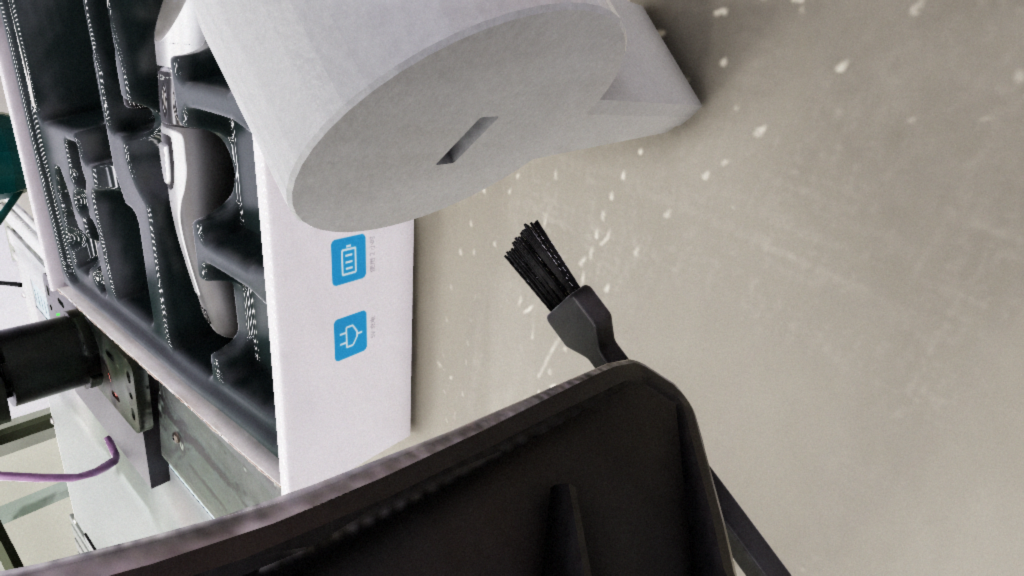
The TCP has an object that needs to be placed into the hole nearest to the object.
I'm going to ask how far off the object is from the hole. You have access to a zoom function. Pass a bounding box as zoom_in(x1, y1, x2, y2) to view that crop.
zoom_in(270, 0, 720, 450)
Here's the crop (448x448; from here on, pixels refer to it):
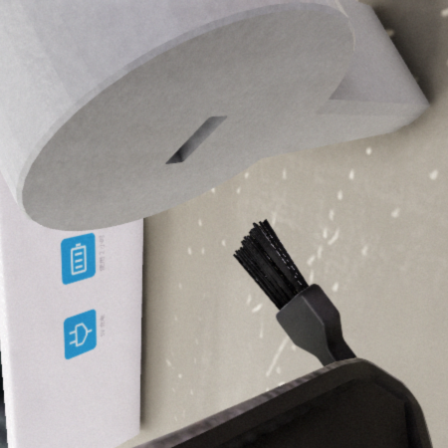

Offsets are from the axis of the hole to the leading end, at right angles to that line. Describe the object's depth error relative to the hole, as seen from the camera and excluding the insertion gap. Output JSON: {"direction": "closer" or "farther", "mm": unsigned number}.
{"direction": "farther", "mm": 2.7}

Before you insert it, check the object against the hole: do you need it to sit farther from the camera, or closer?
Closer

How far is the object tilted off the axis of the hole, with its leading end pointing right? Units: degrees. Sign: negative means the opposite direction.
-8.0

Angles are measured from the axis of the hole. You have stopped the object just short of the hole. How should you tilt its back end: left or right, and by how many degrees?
Left, 8.0°

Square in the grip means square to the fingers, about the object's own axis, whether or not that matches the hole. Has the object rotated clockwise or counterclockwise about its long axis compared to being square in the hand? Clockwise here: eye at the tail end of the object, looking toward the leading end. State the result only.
counterclockwise

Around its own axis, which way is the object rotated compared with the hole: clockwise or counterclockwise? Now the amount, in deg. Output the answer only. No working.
counterclockwise, 23.2°
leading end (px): (245, 234)
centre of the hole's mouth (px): (195, 140)
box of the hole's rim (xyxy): [164, 115, 228, 164]
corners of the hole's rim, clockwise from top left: (209, 116), (228, 115), (183, 162), (164, 164)
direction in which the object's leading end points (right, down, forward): [-0.58, -0.80, 0.12]
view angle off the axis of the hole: 69.1°
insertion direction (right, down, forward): [-0.47, -0.88, 0.11]
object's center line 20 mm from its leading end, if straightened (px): (305, 345)
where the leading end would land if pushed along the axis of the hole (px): (198, 146)
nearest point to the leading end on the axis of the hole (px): (244, 231)
